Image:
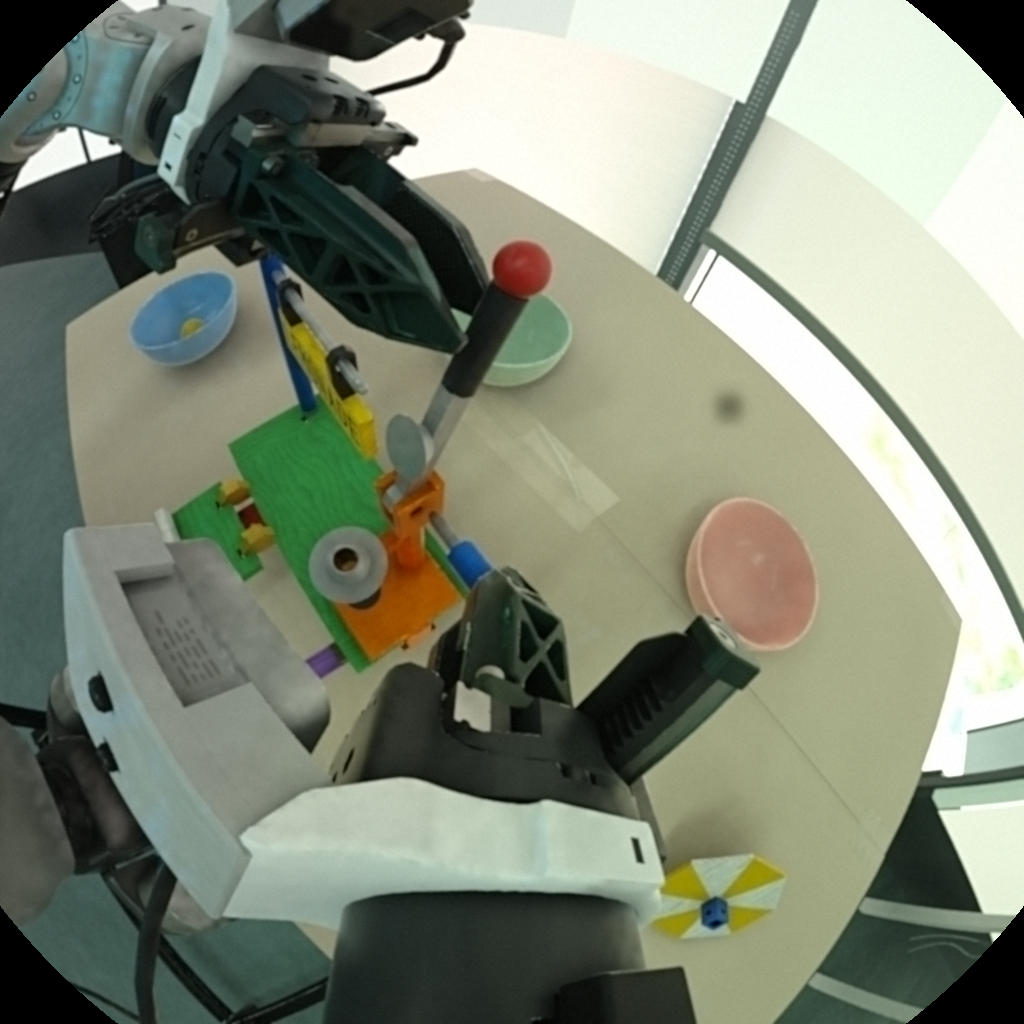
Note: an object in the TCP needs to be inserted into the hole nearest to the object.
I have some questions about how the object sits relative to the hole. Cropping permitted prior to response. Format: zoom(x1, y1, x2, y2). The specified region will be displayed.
zoom(400, 470, 500, 570)
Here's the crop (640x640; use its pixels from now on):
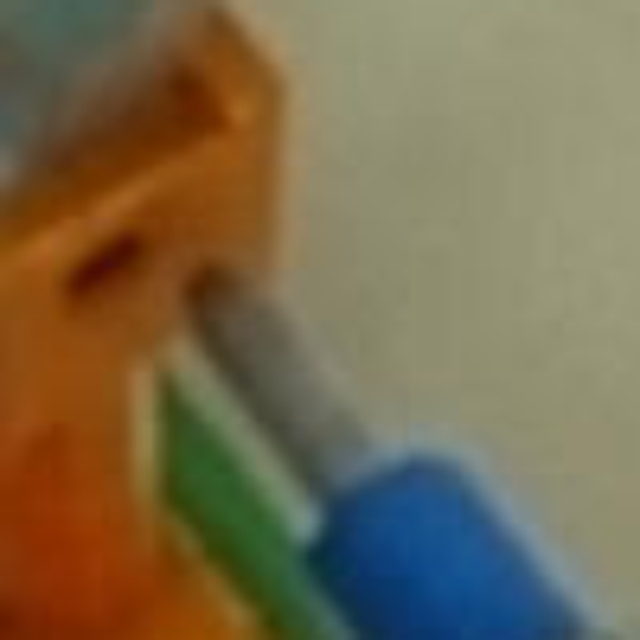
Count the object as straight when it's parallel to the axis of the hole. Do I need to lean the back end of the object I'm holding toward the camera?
No.
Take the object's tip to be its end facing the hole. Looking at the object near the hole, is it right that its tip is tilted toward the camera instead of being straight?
No
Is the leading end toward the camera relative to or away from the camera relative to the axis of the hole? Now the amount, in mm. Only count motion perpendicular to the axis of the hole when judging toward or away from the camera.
5.7 mm away
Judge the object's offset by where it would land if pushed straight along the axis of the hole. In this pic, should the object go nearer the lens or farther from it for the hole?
Nearer
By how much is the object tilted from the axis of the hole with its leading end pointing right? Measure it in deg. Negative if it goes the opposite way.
1
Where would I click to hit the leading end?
[204, 282]
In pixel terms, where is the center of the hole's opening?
[106, 269]
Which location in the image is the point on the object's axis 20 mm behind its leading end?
[353, 480]
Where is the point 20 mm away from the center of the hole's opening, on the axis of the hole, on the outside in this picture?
[290, 510]
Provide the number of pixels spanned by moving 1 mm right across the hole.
15.6
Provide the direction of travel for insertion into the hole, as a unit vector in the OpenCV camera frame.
[-0.63, -0.74, 0.24]
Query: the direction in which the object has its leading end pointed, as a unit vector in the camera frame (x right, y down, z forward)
[-0.56, -0.60, 0.56]
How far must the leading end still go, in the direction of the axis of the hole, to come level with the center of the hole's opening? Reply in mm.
2.7 mm
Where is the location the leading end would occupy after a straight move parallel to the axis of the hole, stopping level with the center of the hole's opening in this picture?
[181, 252]
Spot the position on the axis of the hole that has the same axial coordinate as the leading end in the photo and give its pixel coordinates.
[130, 300]
